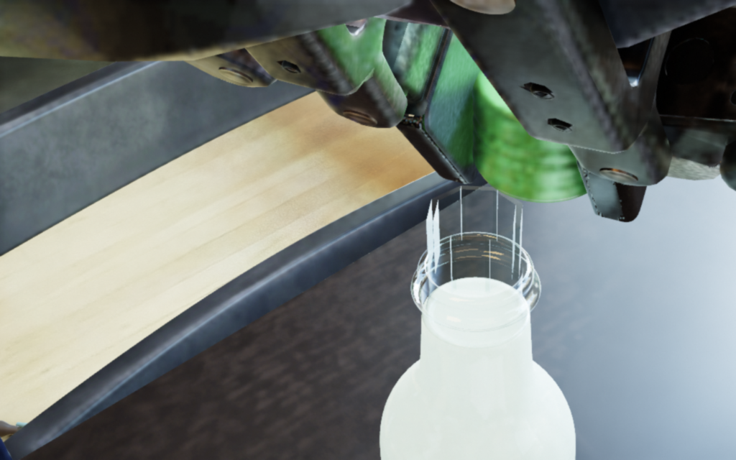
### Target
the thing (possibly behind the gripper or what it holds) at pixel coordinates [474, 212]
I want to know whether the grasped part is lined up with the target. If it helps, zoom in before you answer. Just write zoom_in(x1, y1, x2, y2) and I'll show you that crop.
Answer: zoom_in(306, 0, 736, 430)
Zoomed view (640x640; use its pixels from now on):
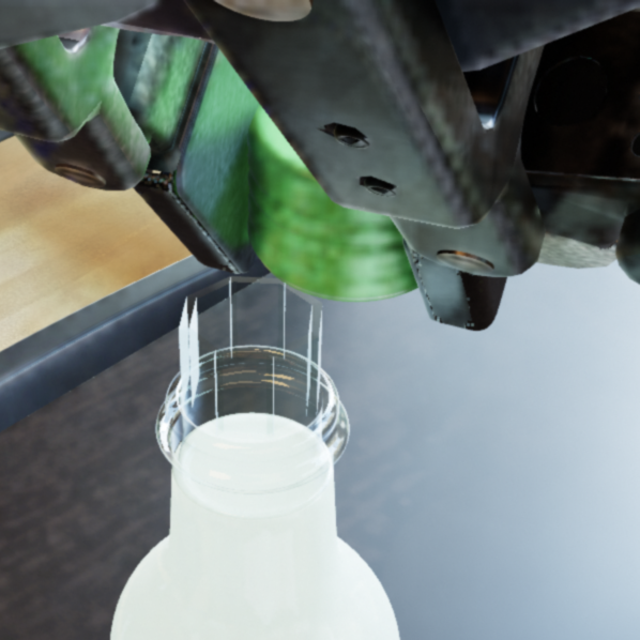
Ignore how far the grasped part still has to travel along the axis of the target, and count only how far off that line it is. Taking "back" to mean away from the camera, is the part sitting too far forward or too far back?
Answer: too far forward
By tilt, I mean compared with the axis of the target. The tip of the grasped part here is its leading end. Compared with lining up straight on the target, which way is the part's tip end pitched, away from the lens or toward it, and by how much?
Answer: Away from the lens, 9°
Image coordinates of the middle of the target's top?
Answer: (250, 316)
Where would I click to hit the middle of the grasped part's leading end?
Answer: (352, 233)
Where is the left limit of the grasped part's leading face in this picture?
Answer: (247, 232)
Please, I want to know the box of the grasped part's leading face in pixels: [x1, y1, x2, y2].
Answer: [247, 167, 460, 305]
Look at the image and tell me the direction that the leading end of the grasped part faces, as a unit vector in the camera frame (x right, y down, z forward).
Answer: [0.09, 0.69, 0.71]
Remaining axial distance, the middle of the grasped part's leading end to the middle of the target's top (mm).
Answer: 19 mm
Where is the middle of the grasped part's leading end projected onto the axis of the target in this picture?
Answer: (249, 194)
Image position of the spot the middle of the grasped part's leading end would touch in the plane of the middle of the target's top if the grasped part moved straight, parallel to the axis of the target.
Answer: (346, 359)
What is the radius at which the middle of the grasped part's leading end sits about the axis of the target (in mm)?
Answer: 16
